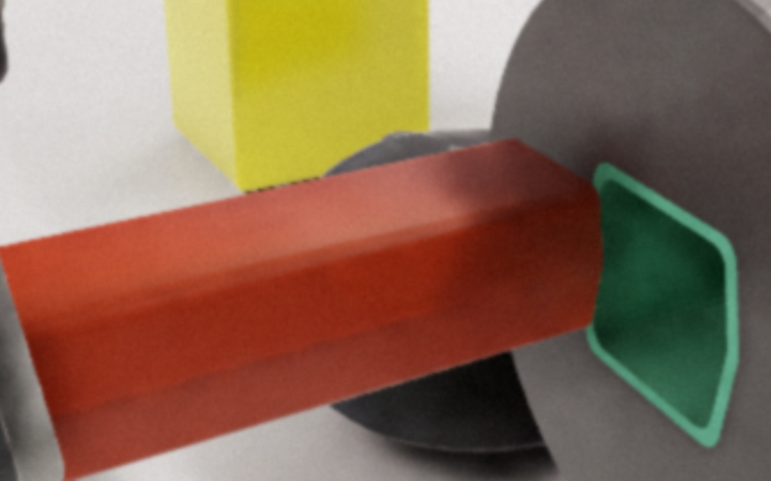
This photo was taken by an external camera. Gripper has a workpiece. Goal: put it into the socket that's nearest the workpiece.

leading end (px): [551, 229]
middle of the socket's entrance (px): [653, 300]
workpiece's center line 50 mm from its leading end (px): [106, 342]
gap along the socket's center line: 5 mm
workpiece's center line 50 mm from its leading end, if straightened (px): [100, 334]
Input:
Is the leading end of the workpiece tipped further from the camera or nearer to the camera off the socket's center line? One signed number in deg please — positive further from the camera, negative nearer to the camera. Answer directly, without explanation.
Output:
2
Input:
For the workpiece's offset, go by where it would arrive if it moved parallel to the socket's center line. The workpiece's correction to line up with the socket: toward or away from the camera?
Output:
Toward
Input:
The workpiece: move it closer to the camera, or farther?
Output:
Closer
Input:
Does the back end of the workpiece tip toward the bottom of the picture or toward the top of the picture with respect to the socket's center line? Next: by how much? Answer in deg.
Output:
down, 1 deg
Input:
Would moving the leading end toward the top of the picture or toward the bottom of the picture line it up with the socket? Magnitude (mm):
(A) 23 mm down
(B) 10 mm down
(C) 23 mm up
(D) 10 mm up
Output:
B
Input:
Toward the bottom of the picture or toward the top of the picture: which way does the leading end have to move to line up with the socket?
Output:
down
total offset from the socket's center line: 13 mm
